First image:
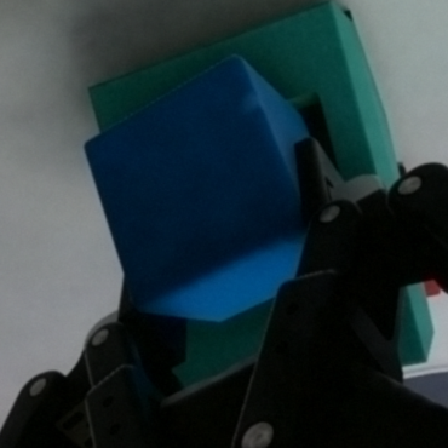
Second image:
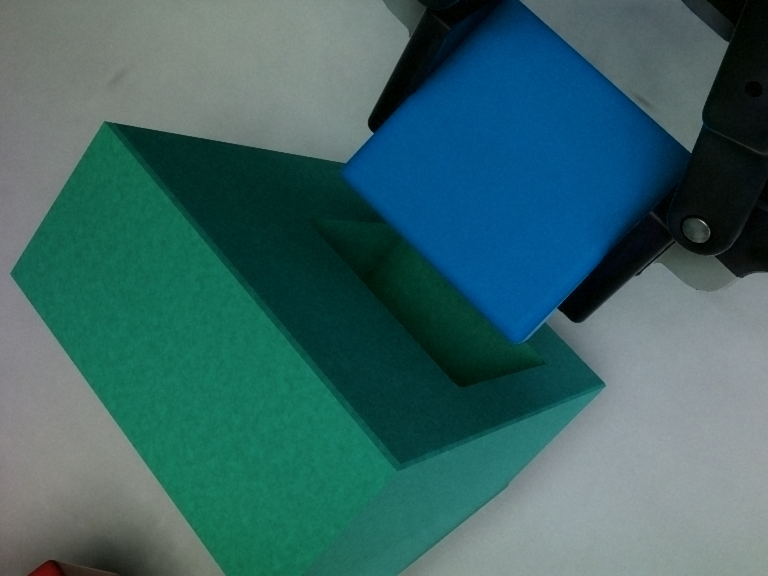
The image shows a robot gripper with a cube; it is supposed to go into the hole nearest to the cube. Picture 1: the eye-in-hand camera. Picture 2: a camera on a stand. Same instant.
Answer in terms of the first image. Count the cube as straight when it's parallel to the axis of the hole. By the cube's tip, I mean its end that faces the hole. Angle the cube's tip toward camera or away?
away

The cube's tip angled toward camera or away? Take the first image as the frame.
toward

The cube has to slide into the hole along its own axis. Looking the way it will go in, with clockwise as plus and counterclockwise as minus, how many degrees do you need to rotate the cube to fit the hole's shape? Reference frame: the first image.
+11°

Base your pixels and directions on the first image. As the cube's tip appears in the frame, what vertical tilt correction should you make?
Tip tilted up
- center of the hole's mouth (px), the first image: (263,191)
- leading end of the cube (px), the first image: (260,218)
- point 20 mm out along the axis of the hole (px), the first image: (244,195)
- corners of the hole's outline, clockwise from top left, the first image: (172,137), (317,90), (360,249), (213,285)
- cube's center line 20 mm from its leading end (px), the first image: (233,205)
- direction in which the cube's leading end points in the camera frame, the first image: [0.39, 0.15, 0.91]
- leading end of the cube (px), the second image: (437,267)
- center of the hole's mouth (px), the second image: (433,295)
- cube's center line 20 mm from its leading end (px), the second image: (501,201)
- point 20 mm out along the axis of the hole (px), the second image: (488,231)
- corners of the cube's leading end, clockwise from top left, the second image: (334,172), (379,206), (522,344), (515,347)
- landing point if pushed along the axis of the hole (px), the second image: (415,293)
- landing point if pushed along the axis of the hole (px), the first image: (267,216)

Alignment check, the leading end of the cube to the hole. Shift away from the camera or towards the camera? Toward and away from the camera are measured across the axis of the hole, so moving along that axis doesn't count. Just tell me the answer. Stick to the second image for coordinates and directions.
away

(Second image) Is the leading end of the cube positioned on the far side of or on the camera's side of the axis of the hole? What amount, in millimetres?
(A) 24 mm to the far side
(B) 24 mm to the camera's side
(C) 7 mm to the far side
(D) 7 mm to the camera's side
D

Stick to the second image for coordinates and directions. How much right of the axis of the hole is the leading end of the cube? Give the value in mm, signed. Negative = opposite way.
-3
